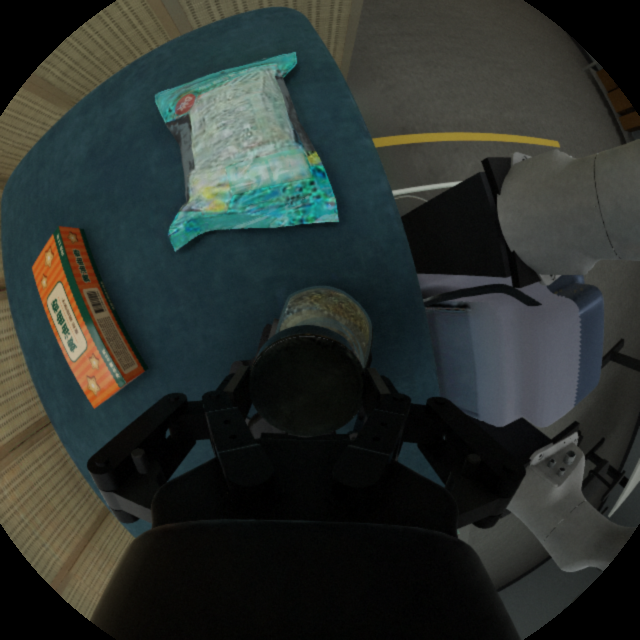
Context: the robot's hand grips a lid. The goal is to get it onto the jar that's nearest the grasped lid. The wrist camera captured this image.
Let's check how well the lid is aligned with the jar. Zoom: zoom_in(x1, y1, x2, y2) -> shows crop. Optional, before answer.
zoom_in(230, 290, 420, 480)
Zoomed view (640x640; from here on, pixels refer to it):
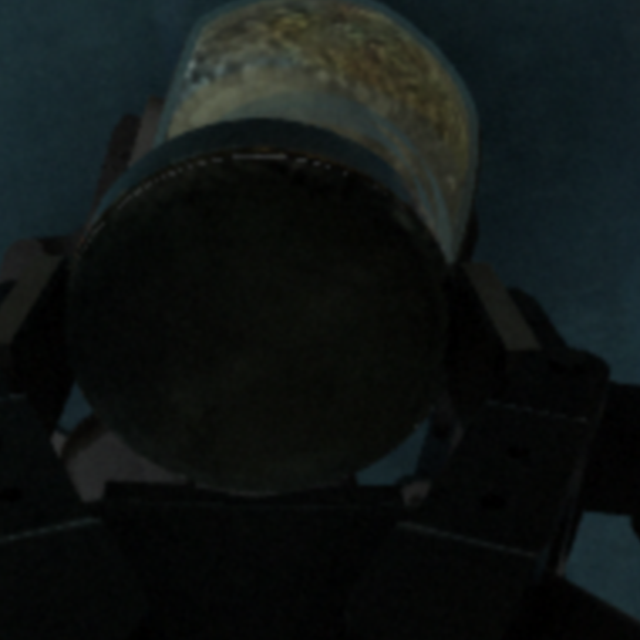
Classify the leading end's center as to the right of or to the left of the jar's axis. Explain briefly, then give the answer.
Leading end at [261, 293], jar at [304, 252]
Gap along the axis ≈ 22.7 mm
Pushed straight on, it lands at [263, 250]
Its miss has a component of 41.3 px left
Scale that way ≈ 4.95 px/mm
Offset = 41.3 / 4.95 = 8.3 mm
Answer: left
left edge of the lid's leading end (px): [81, 294]
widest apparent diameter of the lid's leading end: 363 px
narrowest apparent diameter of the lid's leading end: 321 px
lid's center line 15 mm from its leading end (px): [260, 335]
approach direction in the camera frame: [-0.03, -0.18, 0.98]
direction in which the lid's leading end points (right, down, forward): [-0.03, -0.25, 0.97]
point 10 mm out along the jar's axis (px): [306, 270]
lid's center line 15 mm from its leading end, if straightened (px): [260, 328]
